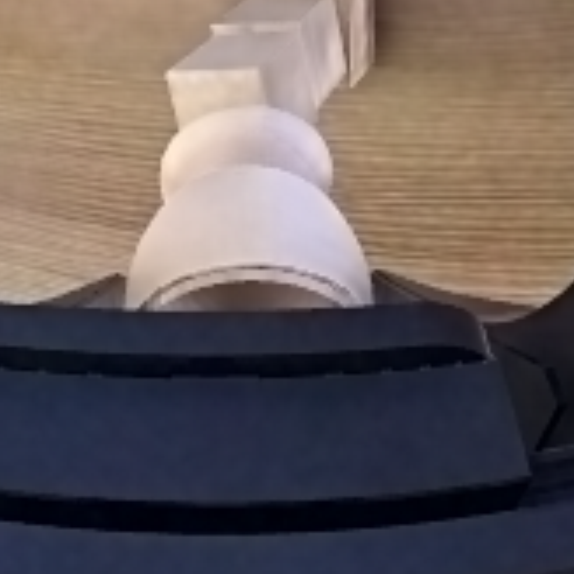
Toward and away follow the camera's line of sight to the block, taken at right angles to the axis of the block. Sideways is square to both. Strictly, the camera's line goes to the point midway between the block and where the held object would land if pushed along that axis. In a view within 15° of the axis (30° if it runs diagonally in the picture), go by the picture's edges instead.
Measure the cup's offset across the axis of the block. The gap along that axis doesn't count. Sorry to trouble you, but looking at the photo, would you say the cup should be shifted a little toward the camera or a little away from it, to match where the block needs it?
away
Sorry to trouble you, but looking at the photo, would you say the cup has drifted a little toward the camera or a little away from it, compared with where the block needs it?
toward
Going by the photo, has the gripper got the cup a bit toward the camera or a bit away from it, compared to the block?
A bit toward the camera, 9.8 mm.
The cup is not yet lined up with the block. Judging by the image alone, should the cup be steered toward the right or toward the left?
Toward the left
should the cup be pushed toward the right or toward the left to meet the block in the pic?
toward the left
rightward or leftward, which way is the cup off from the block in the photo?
rightward
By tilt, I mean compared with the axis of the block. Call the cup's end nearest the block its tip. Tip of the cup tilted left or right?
Left
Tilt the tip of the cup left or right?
Right
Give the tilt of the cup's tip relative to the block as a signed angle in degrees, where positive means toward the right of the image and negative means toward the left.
-22.4°
